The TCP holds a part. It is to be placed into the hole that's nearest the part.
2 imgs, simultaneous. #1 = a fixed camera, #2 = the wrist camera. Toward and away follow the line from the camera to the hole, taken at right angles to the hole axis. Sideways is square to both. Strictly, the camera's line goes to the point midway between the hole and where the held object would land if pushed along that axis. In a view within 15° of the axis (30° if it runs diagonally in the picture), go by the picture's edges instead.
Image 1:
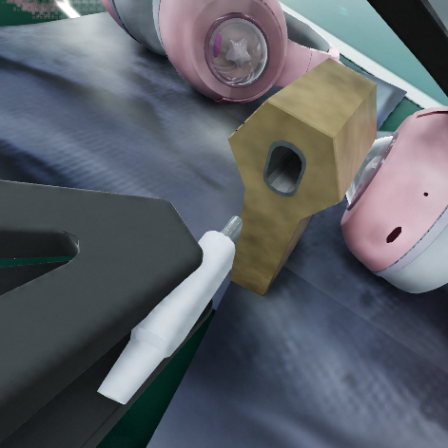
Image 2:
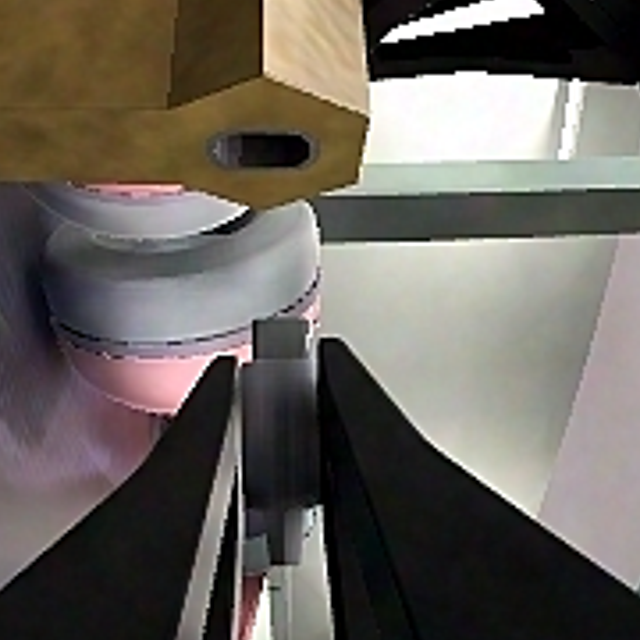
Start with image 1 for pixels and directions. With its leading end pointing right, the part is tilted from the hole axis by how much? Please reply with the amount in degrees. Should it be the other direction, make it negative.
-3.9

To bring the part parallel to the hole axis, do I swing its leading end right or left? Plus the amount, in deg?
3.9° right

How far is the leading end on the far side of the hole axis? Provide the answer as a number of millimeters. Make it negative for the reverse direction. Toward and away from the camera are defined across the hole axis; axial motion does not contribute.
-3.1

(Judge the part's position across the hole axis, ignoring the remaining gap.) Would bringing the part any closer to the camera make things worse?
Yes
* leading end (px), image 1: (235, 229)
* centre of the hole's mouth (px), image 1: (283, 170)
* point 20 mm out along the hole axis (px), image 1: (246, 211)
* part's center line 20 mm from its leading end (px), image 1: (178, 306)
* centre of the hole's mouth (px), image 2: (263, 151)
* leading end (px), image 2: (280, 320)
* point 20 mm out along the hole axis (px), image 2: (262, 263)
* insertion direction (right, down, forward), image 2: [0.02, -0.82, 0.57]
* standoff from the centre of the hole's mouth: 28.3 mm
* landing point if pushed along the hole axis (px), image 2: (279, 157)
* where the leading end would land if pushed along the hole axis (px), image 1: (291, 166)
